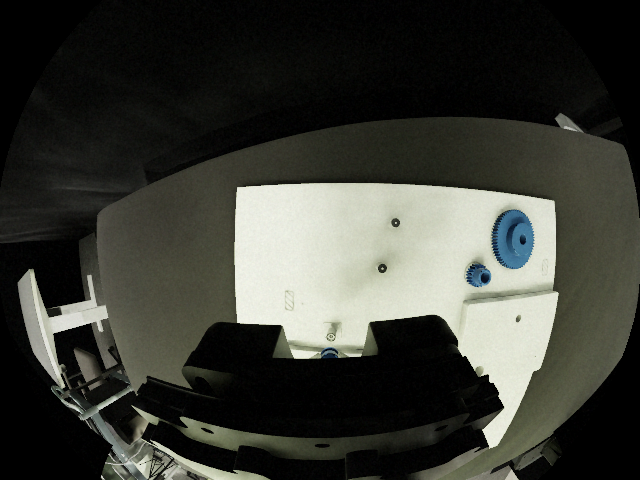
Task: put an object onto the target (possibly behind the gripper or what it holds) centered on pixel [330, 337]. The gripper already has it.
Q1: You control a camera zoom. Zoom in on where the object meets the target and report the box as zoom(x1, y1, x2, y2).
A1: zoom(290, 290, 390, 390)
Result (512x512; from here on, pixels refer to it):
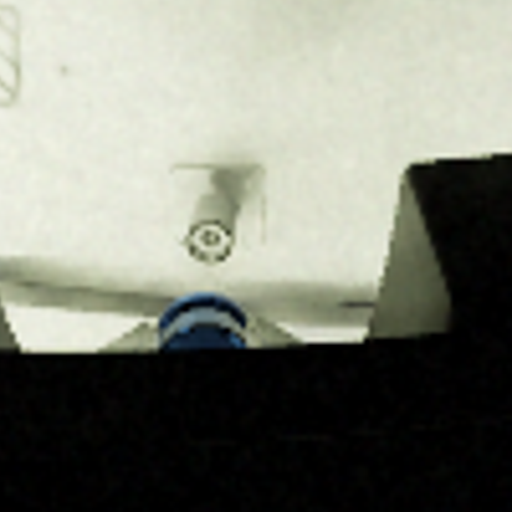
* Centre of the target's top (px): (209, 243)
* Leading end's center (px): (204, 335)
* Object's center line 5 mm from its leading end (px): (204, 345)
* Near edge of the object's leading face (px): (212, 290)
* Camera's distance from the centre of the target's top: 20.6 cm
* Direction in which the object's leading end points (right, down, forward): [0.03, 0.19, 0.98]
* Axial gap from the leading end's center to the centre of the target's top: 33.5 mm
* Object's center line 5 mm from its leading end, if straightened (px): (200, 351)
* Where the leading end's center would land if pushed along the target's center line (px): (221, 244)

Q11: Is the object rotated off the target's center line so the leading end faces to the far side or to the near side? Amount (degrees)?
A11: Unclear from this view: somewhere between 3 deg to the near side and 32 deg to the far side. I'd look again from closer, or from another side.

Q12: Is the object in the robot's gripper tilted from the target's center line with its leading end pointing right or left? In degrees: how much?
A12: Unclear from this view: somewhere between 15 deg left and 20 deg right. I'd look again from closer, or from another side.
